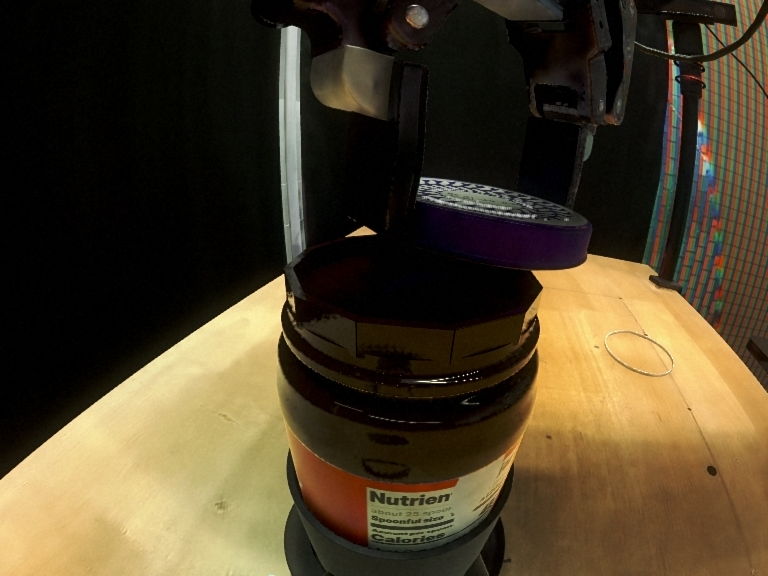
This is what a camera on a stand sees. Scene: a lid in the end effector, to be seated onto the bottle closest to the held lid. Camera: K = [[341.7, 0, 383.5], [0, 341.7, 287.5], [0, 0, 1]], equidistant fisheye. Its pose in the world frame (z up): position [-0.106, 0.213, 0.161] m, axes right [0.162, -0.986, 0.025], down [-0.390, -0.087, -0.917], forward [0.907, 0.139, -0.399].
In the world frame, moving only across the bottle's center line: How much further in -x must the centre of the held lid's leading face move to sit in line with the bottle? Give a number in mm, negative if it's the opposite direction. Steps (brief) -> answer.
Move right ≈ -15.5 mm, along [-0.04, -1.00, 0.00]
Move away from the camera ≈ -24.4 mm, along [1.00, -0.04, 0.00]
x: -15.5 × -0.04 + -24.4 × 1.0 = -23.8 mm
=> +23.8

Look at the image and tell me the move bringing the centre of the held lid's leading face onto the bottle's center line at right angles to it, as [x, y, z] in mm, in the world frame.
[-23.8, 16.5, 0.0]

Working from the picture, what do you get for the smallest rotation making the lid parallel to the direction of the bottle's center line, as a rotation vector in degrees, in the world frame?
[-4, 1, 0]

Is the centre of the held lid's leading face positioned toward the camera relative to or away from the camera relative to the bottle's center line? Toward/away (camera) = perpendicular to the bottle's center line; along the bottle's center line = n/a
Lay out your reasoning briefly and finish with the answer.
Lower end at (476, 226), bottle at (414, 264)
Gap along the axis ≈ 5.1 mm
Pushed straight on, it lands at (474, 243)
Its miss has a component of 26.6 px away from the camera
Scale that way ≈ 1.09 px/mm
Offset = 26.6 / 1.09 = 24.4 mm
=> away

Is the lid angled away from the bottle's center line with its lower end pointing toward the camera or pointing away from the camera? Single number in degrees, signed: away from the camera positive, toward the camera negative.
+1

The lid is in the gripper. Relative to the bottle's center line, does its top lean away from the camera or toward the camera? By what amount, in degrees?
1° toward
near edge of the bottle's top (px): (390, 327)
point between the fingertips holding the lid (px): (473, 239)
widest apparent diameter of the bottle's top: 258 px
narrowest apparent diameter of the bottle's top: 94 px
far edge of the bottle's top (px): (425, 234)
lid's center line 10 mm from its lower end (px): (482, 193)
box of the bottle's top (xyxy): [285, 233, 542, 327]
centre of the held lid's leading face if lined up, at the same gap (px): (415, 243)
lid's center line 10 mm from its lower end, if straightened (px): (479, 193)
